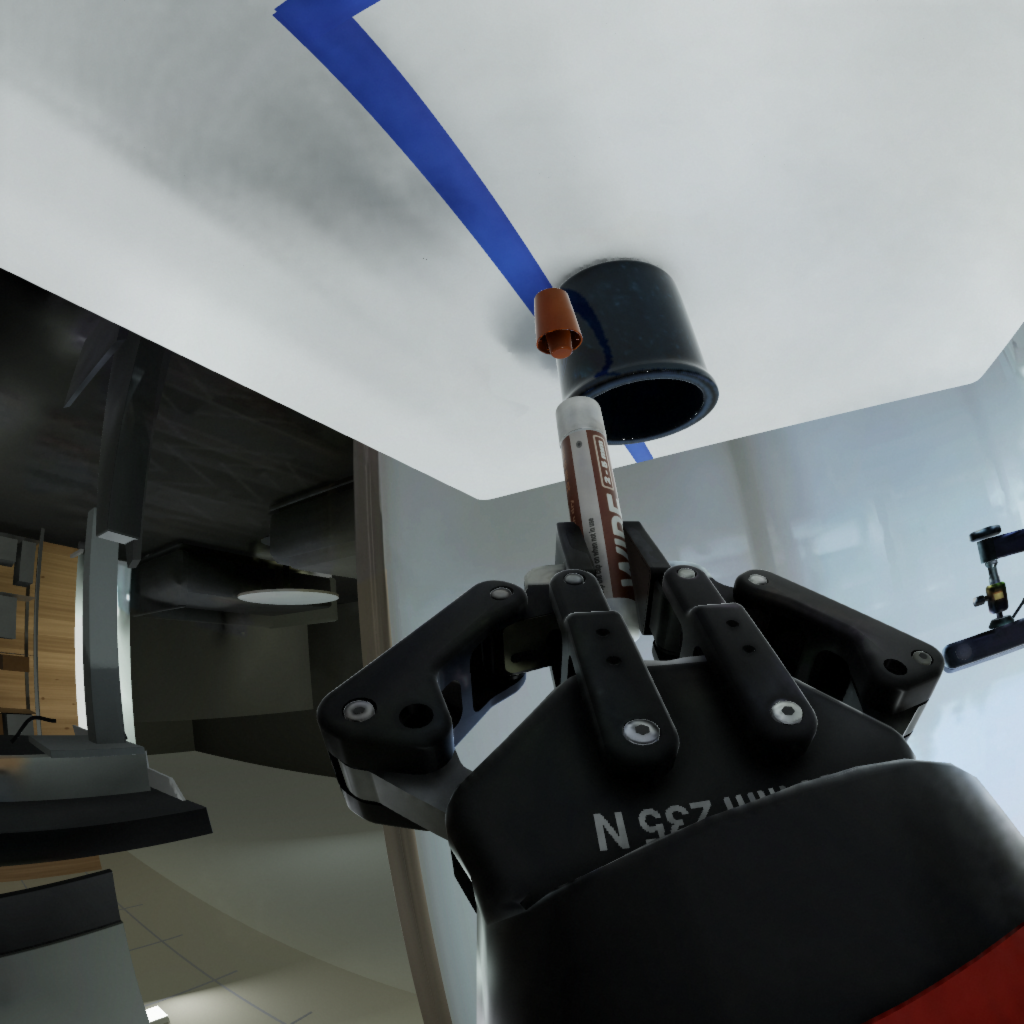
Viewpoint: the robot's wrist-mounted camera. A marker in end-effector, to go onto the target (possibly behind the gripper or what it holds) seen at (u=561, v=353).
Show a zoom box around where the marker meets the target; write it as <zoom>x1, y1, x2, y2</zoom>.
<zoom>490, 300, 670, 480</zoom>
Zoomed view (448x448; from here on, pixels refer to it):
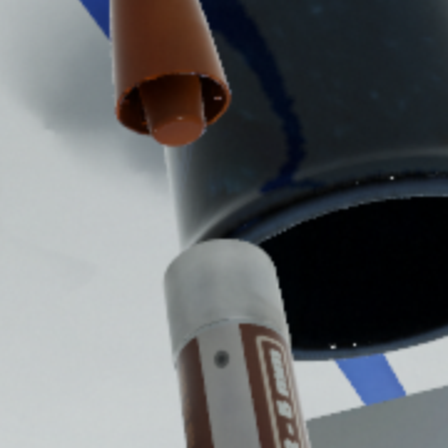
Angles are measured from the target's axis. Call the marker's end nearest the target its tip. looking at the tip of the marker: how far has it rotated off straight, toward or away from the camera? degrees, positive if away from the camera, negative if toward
+16°
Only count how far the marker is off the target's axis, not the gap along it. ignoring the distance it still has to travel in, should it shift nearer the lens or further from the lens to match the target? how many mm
nearer the lens, 9.3 mm
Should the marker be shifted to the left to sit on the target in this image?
Yes
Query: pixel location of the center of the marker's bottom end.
(218, 277)
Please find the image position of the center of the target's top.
(178, 133)
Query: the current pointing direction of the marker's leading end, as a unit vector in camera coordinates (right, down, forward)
[-0.05, -0.85, 0.53]
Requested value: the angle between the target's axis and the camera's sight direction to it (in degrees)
57°
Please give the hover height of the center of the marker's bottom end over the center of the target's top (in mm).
21.9 mm
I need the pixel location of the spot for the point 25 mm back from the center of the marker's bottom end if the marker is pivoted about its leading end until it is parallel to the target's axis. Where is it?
(244, 425)
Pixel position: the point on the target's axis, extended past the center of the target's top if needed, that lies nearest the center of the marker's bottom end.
(200, 253)
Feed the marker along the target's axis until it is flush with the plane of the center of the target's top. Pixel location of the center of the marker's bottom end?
(197, 161)
